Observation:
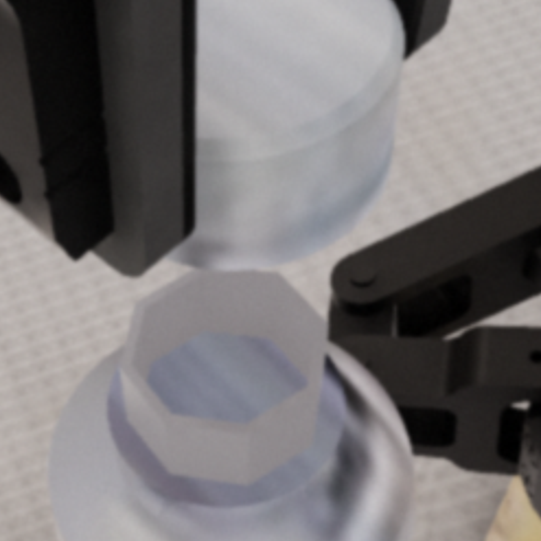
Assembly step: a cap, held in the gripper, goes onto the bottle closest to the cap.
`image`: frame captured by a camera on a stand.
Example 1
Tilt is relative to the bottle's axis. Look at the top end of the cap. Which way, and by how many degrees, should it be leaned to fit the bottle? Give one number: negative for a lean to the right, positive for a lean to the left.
-2°
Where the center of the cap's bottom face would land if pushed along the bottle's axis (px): (236, 302)
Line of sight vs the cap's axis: 46°
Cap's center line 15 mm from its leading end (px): (235, 46)
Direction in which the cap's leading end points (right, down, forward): [0.19, 0.55, 0.81]
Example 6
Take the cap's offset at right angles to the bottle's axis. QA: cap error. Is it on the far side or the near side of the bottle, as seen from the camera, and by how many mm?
Far side, 7 mm
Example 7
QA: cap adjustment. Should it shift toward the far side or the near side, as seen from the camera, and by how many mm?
Near side, 7 mm
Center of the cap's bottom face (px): (239, 159)
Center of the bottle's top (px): (224, 345)
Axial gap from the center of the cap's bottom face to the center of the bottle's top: 0.026 m
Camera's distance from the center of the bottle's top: 14.8 cm
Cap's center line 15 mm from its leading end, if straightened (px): (241, 51)
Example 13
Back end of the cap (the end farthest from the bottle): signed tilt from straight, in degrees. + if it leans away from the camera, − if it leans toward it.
3°
